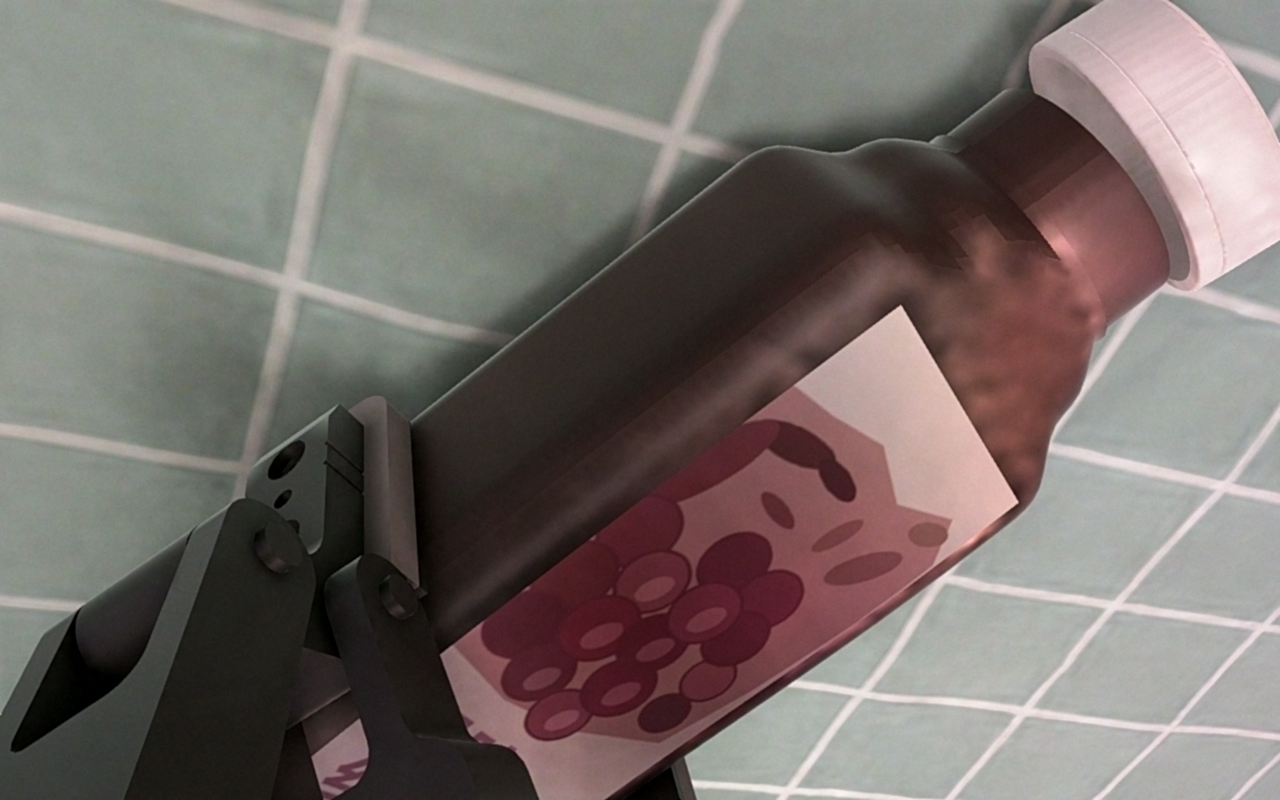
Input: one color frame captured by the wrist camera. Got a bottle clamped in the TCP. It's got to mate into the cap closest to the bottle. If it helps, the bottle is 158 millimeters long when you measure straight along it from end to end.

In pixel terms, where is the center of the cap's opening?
[1109, 170]
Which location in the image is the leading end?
[1079, 190]
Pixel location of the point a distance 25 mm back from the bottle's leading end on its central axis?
[938, 297]
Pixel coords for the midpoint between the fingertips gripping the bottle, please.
[480, 569]
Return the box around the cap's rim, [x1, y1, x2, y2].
[1036, 56, 1190, 281]
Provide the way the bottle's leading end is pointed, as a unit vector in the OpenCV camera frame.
[0.79, -0.61, -0.08]
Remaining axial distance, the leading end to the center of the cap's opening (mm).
4.0 mm
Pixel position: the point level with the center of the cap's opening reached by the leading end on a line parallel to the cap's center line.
[1105, 174]
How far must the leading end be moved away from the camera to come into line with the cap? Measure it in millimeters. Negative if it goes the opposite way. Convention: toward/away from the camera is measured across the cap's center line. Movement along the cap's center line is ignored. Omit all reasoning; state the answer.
-3.6
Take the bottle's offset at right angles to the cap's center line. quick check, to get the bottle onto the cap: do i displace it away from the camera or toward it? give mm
toward the camera, 3.6 mm
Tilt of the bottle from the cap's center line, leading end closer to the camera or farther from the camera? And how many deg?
8 degrees farther
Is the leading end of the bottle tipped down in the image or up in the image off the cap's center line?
up
